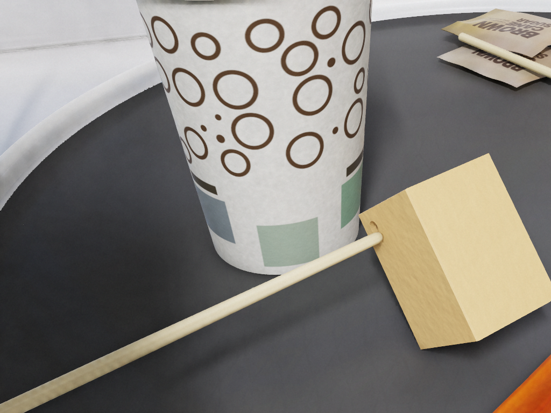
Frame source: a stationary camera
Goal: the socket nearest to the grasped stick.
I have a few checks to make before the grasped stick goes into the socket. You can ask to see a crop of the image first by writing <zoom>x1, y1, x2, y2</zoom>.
<zoom>310, 180, 410, 280</zoom>
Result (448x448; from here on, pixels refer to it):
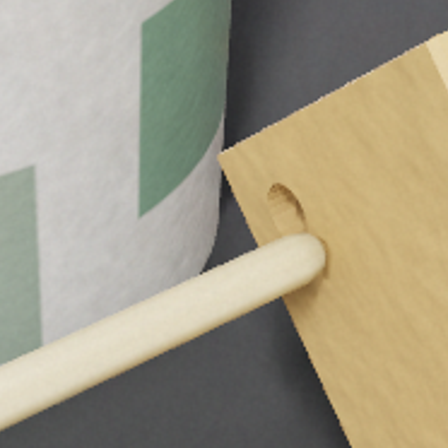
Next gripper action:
Move the grasped stick 3.2 mm toward the top of the picture and 2.4 mm to the far side. Then slide it straight in.
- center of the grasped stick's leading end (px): (317, 249)
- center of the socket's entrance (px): (287, 214)
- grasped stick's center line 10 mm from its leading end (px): (202, 303)
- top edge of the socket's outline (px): (273, 184)
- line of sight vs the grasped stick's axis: 63°
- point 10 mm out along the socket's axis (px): (174, 265)
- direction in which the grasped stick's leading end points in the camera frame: [0.86, -0.37, 0.36]
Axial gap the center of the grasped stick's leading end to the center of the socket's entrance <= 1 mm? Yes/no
yes
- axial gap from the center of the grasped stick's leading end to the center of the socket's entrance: 0.3 mm
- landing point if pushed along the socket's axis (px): (321, 248)
